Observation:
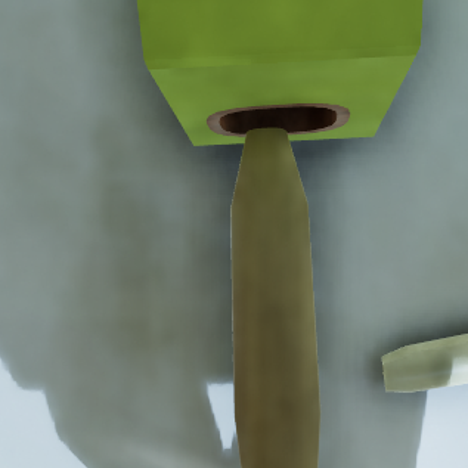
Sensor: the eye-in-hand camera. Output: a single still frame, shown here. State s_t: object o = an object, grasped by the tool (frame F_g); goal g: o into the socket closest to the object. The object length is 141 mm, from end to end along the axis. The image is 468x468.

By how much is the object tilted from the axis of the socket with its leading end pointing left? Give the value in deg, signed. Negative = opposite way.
0
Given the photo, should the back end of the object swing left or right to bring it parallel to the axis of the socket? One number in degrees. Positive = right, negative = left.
0
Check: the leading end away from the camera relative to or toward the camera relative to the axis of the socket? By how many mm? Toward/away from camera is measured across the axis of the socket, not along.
3 mm toward
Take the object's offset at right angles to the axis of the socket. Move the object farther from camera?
Yes
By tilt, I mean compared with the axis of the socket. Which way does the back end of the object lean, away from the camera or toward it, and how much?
Toward the camera, 4 degrees.
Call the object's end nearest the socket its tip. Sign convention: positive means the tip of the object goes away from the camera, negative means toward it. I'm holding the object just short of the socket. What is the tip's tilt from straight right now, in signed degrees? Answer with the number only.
4
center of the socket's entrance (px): [278, 121]
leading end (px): [266, 134]
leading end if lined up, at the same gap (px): [278, 140]
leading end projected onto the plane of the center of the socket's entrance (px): [265, 114]
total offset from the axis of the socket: 3 mm
